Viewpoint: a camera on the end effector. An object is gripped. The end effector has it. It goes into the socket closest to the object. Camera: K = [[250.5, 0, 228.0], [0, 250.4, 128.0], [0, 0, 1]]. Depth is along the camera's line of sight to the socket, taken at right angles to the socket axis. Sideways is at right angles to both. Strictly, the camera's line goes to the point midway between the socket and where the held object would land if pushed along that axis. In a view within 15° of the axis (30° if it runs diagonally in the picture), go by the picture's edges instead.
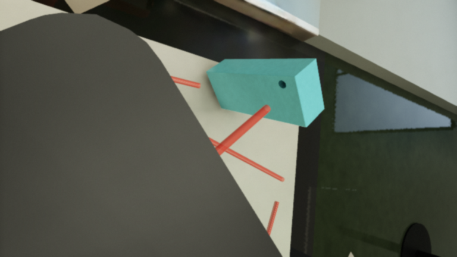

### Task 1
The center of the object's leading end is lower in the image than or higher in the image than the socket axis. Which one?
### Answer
lower
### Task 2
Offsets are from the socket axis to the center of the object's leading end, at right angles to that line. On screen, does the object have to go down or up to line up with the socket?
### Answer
Up
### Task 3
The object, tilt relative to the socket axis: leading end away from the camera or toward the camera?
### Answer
away
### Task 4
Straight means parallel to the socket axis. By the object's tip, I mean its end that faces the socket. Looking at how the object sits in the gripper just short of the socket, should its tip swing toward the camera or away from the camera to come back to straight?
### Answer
Its tip should swing 5° toward the camera.
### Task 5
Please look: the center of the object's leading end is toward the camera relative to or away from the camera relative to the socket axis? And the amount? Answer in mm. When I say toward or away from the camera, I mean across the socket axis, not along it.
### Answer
toward, 3.4 mm
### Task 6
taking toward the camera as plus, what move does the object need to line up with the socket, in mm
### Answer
-3.4 mm
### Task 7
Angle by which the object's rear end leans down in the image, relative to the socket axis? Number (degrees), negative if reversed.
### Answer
0
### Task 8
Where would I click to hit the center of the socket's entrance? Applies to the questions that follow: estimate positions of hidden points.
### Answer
(282, 84)
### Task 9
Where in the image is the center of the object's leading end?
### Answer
(267, 108)
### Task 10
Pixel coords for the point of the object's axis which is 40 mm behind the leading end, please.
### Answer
(229, 141)
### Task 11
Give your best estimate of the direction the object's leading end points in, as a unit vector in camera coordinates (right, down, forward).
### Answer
[0.65, -0.54, 0.53]
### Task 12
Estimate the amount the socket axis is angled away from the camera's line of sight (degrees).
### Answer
48°
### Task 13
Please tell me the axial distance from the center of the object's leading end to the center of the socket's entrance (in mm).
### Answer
27.0 mm
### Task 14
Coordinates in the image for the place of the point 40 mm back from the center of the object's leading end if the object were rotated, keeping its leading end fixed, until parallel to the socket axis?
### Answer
(227, 142)
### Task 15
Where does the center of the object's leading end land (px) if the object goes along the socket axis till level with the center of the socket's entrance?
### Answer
(289, 88)
